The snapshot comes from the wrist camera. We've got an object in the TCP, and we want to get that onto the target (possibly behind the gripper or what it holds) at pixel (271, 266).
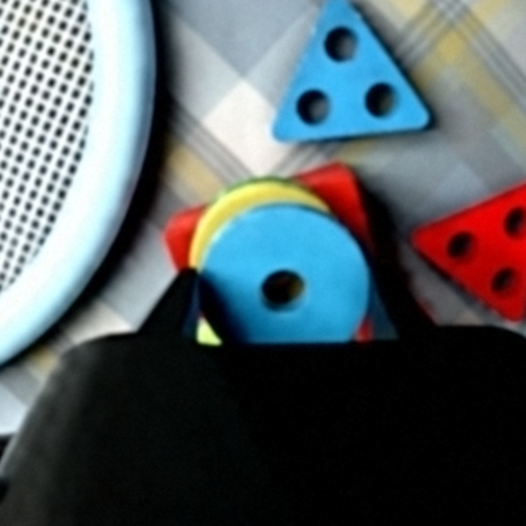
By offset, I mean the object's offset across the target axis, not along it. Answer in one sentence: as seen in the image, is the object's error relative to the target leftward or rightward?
Its error is rightward.

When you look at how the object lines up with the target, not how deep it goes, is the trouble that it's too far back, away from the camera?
Yes

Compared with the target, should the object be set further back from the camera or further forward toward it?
Further forward
